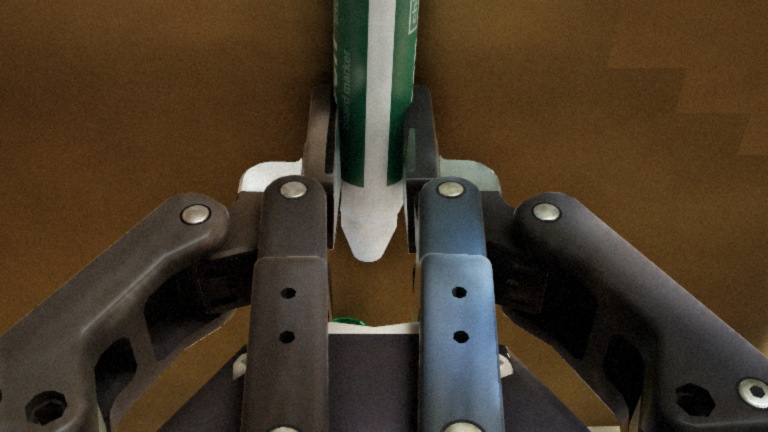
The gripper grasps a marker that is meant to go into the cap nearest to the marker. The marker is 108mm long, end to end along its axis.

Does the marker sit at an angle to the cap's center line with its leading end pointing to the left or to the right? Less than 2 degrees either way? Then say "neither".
neither
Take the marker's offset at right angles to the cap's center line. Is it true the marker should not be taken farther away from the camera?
Yes
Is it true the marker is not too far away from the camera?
No
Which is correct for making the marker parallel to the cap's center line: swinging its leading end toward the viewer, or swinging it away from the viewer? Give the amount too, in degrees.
1 degree toward
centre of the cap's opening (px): (344, 337)
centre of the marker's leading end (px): (367, 251)
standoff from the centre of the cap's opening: 30.9 mm
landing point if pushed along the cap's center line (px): (366, 331)
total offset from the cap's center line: 6.6 mm
